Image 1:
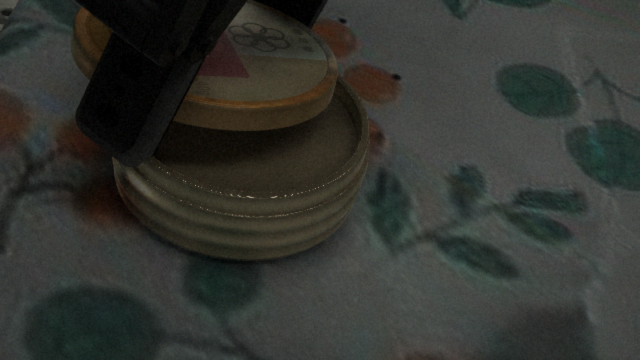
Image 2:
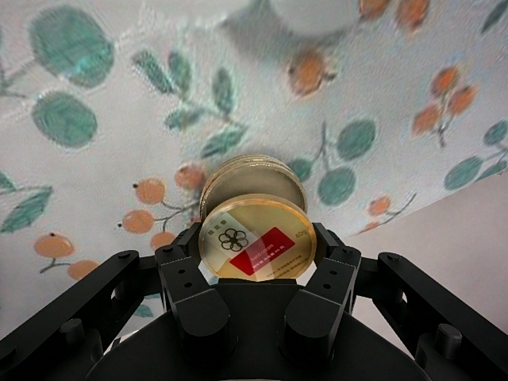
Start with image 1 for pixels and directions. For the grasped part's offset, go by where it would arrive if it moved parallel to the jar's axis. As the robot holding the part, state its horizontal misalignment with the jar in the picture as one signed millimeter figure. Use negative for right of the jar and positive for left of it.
+13.3 mm
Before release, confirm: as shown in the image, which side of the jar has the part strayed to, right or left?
Left
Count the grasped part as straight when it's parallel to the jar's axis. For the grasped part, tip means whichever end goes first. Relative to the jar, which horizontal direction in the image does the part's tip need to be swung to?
Right
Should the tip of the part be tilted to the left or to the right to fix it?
The tip should be tilted to the right.
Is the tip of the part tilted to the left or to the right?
The tip is tilted to the left.
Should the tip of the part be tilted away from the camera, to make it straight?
Yes
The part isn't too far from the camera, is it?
Yes, it is.
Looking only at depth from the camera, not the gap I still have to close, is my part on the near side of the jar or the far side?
It's on the far side.
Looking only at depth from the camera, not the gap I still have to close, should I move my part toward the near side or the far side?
Toward the near side.
